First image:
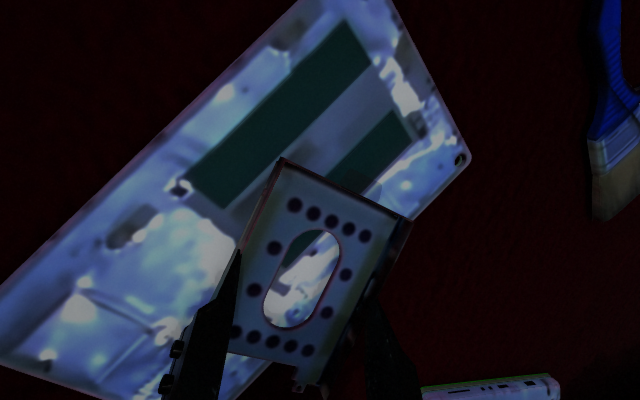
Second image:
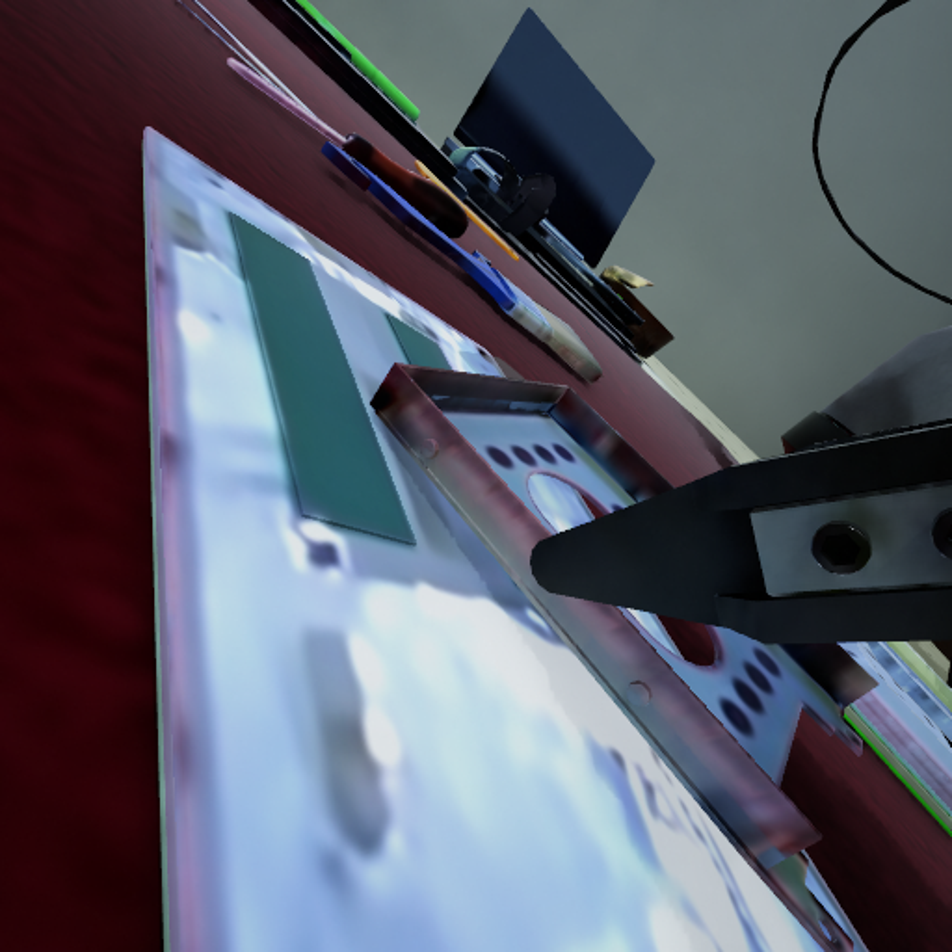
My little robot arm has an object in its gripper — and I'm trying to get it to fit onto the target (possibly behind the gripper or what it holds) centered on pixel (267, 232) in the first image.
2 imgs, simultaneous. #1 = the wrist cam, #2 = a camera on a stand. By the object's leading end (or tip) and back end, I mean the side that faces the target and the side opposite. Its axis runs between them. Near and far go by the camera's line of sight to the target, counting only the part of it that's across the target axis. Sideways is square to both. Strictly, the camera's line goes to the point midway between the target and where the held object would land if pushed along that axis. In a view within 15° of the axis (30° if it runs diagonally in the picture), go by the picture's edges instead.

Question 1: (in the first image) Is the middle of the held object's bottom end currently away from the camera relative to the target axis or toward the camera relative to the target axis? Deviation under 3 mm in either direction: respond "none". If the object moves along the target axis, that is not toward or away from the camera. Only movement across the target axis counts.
away

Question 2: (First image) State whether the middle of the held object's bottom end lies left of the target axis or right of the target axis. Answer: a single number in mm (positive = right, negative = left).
0.4

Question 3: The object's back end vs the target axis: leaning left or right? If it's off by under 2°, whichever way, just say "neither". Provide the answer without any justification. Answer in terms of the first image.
neither

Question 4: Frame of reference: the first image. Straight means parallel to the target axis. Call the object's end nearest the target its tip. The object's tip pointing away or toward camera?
away

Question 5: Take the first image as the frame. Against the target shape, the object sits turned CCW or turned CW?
CCW

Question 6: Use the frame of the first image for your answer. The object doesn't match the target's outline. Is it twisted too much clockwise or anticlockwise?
anticlockwise
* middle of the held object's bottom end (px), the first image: (298, 288)
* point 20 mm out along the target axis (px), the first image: (277, 252)
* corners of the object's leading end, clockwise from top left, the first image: (278, 154), (404, 216), (314, 396), (176, 371)
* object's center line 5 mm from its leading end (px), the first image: (300, 293)
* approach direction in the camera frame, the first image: [-0.37, -0.34, 0.87]
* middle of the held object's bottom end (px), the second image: (635, 581)
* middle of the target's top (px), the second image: (495, 551)
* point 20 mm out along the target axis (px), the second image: (573, 482)
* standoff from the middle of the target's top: 10.8 mm
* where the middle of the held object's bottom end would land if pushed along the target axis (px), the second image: (596, 610)
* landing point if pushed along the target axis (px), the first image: (291, 276)
